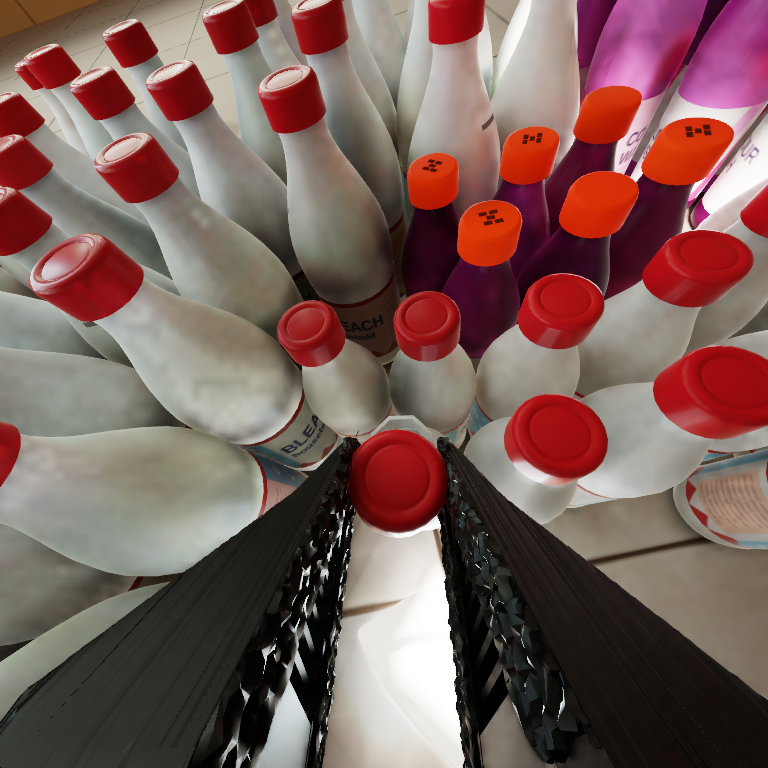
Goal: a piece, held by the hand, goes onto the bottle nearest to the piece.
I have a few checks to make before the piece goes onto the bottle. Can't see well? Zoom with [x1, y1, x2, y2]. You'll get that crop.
[270, 360, 520, 610]
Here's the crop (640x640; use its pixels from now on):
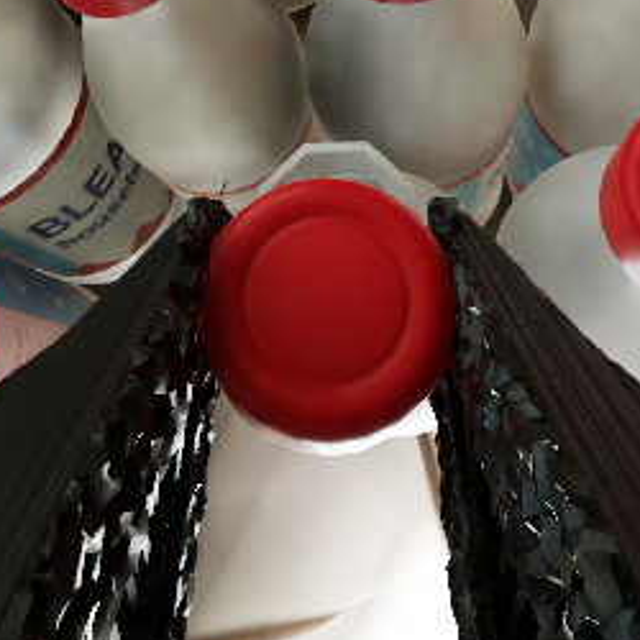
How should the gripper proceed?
Tilt the piece's tail end 8 degrees left and 4 degrees down in the image, pivoting on its bottom. Shift the piece 0.8 mm right and 14.5 mm up in the image. Then guide it straight on.
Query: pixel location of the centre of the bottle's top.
(334, 218)
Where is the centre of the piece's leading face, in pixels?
(325, 322)
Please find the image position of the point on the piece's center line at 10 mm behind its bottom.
(326, 304)
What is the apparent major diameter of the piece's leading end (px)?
247 px
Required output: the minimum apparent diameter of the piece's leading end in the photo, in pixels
236 px
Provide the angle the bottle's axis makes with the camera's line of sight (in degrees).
16 degrees
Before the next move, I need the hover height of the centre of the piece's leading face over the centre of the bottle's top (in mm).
5.5 mm
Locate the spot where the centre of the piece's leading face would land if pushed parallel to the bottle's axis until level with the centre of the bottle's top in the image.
(331, 328)
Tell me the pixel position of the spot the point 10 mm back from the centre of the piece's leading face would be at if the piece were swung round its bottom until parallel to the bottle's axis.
(313, 311)
